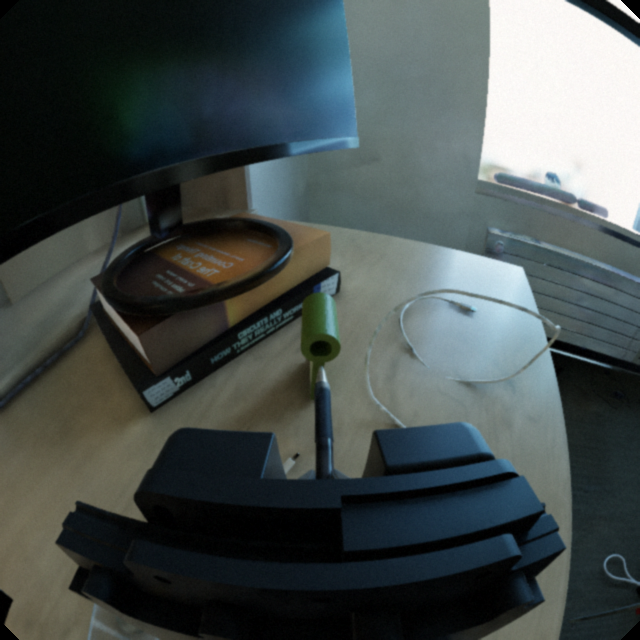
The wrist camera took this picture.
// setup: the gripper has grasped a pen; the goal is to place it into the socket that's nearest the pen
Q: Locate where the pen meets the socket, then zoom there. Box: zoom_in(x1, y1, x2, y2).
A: zoom_in(270, 330, 380, 440)
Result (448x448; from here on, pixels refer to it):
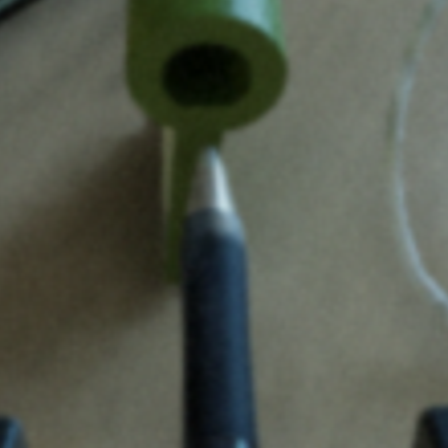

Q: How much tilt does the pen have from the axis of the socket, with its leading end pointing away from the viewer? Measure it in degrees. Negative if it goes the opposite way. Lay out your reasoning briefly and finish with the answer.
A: If it were straight, the pen would be seen about 46° from end-on
It's seen about 48° from end-on
Its rear end leans 48 - 46 = 2° away from the viewer, so its leading end points toward the viewer
Answer: -2

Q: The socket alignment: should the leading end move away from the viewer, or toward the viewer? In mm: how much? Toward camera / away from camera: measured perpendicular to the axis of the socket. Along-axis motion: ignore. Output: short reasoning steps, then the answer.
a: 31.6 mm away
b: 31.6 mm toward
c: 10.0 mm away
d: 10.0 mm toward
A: Leading end at [208, 151], socket at [206, 78]
Gap along the axis ≈ 7.8 mm
Pushed straight in, it lands at [207, 119]
Its miss has a component of 41.7 px away from the viewer
Scale that way ≈ 4.19 px/mm
Offset = 41.7 / 4.19 = 10.0 mm
Answer: d
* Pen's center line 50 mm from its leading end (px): [213, 407]
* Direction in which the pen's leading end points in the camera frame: [-0.01, -0.63, 0.77]
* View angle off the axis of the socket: 43 deg
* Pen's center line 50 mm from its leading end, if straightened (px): [218, 401]
